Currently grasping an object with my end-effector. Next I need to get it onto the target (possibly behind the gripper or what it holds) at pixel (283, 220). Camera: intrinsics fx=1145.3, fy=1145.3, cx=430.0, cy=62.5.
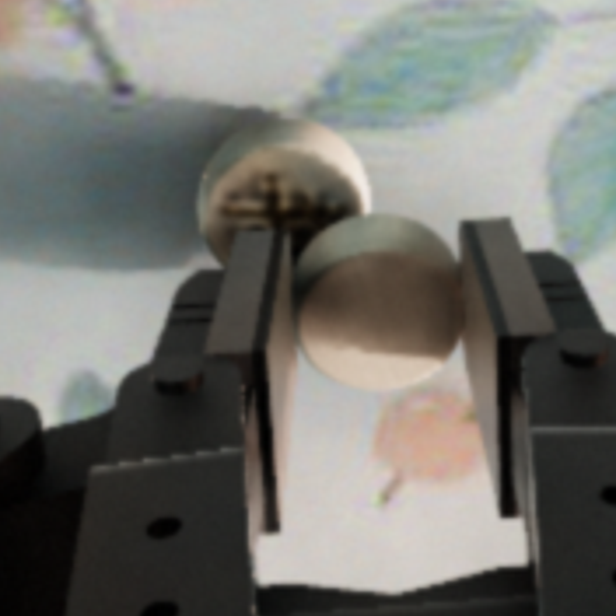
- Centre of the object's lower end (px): [376, 281]
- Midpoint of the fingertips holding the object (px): [378, 311]
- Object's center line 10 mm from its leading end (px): [378, 323]
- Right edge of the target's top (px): [367, 222]
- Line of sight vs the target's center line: 28 degrees
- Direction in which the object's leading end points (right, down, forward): [-0.07, -0.41, 0.91]
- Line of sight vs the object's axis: 35 degrees
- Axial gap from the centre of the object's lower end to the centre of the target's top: 2 mm
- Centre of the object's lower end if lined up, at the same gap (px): [282, 227]
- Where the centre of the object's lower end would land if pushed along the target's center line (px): [376, 273]
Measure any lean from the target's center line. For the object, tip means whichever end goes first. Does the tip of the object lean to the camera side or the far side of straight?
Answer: It leans to the camera side, by 4°.
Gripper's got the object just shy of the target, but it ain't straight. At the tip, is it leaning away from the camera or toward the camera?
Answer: Toward
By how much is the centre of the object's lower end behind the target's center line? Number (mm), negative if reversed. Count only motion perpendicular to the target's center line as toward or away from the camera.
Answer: +8
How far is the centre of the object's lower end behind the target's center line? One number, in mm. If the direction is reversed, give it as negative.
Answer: +8
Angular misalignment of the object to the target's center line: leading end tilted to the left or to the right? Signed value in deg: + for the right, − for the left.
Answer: 0
